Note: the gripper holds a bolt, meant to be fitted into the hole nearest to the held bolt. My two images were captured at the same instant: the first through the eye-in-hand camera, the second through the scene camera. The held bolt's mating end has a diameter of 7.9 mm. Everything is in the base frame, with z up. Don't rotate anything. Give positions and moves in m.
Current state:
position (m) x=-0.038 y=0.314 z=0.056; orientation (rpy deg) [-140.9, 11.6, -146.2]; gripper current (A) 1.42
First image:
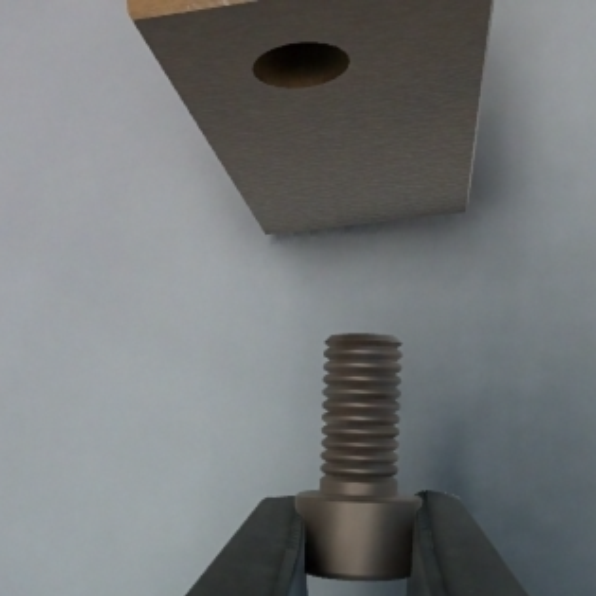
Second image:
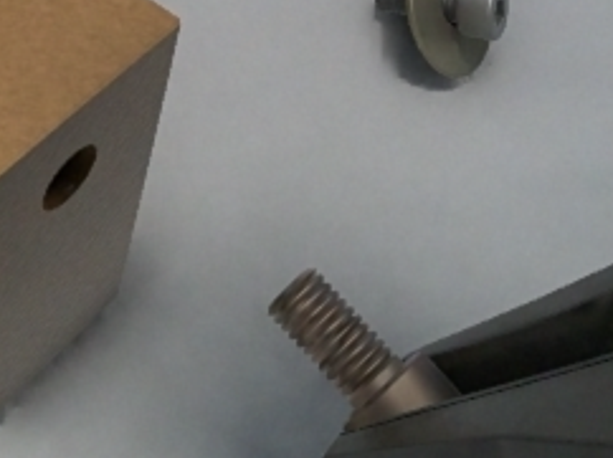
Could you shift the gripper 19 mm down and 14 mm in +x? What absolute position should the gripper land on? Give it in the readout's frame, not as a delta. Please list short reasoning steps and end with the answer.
Now at x=-0.038 y=0.314 z=0.056
Move by x=0.014 y=0.000 z=-0.019
x: -0.038 + 0.014 = -0.024
y: 0.314 + 0.000 = 0.314
z: 0.056 - 0.019 = 0.037
Answer: x=-0.024 y=0.314 z=0.037
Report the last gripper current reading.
1.42 A
